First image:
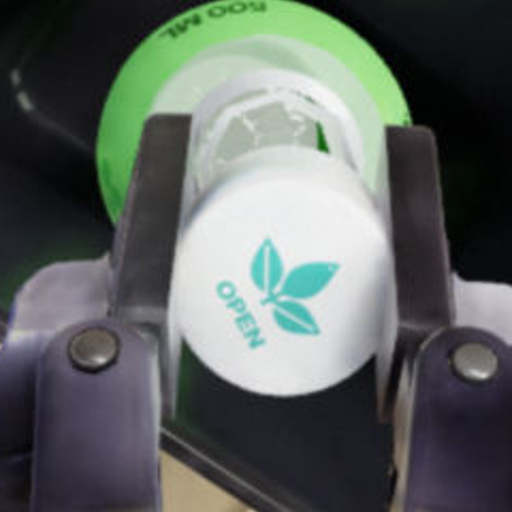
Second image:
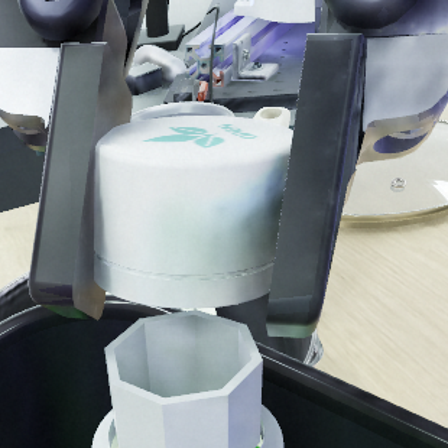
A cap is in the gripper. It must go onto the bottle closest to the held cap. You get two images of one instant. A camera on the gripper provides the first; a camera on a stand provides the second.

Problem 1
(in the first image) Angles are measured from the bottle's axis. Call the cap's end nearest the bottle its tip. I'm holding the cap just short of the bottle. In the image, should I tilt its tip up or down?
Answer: Down

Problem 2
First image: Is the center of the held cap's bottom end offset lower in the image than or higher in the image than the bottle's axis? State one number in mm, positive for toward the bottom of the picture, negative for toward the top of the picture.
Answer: 10.6

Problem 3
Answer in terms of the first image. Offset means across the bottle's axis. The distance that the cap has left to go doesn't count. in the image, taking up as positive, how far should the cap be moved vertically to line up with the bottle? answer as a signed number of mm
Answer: +10.6 mm

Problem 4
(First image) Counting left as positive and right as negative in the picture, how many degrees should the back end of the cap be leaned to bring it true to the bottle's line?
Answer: -4°
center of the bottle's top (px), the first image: (279, 168)
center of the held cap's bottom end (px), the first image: (285, 243)
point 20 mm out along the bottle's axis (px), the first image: (290, 175)
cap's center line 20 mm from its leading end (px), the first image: (285, 289)
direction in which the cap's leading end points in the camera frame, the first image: [-0.07, -0.23, 0.97]
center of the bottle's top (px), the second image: (180, 354)
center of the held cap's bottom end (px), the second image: (185, 271)
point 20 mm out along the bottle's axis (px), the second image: (173, 239)
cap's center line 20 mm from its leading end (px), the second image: (193, 141)
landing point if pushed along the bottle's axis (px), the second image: (187, 315)
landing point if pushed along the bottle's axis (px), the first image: (281, 237)
